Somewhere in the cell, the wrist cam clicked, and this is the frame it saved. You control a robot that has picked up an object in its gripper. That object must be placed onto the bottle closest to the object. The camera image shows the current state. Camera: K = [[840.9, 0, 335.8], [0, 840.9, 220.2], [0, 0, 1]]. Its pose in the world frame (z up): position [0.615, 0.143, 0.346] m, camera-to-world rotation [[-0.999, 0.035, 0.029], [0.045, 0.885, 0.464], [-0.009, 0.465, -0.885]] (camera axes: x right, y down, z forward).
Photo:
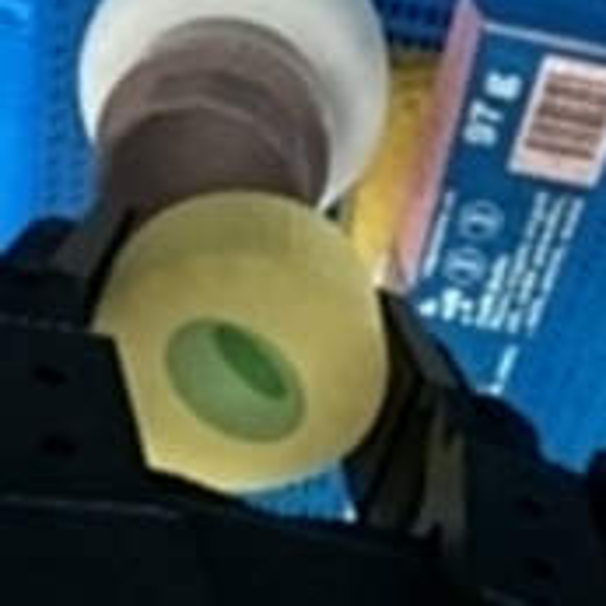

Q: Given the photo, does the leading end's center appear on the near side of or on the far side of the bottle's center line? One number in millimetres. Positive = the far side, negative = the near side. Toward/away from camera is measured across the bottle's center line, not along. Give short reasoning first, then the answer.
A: Leading end at [244, 308], bottle at [199, 198]
Gap along the axis ≈ 15.4 mm
Pushed straight on, it lands at [254, 257]
Its miss has a component of 43.2 px to the far side
Scale that way ≈ 5.32 px/mm
Offset = 43.2 / 5.32 = 8.1 mm
=> +8.1
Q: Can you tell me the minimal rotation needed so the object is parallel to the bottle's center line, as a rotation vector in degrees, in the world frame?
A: [0, 3, 0]
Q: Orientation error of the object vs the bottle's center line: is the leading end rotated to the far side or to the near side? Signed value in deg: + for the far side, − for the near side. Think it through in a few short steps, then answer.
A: If it were straight, the object would be seen about 34° from end-on
It's seen about 33° from end-on
Its tail end leans 34 - 33 = 1° to the near side, so its leading end points to the far side
=> +1
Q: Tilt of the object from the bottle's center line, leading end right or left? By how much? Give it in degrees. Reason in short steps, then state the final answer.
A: Leading end at [244, 308]
10 mm back along its center line: [240, 347]
If it were straight, that would be at [236, 348]
The difference has a component of 3.2 px right
At about 7.14 px/mm, that's 3.2 / 7.14 = 0.4 mm
Its tail end leans asin(0.4 / 10) = 2° that way, so its leading end points left
=> left, 2°
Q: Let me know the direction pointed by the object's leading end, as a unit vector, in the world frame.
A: [0.05, 0.01, -1.00]
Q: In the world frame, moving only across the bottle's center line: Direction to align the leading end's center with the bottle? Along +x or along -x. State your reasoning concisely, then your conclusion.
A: Move right ≈ -11.1 mm, along [-0.95, 0.32, 0.00]
Move to the far side ≈ -8.1 mm, along [0.32, 0.95, 0.00]
x: -11.1 × -0.95 + -8.1 × 0.32 = 8.0 mm
=> +x
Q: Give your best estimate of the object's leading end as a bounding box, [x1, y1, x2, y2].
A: [109, 188, 375, 412]
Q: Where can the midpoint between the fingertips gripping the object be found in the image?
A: [235, 313]
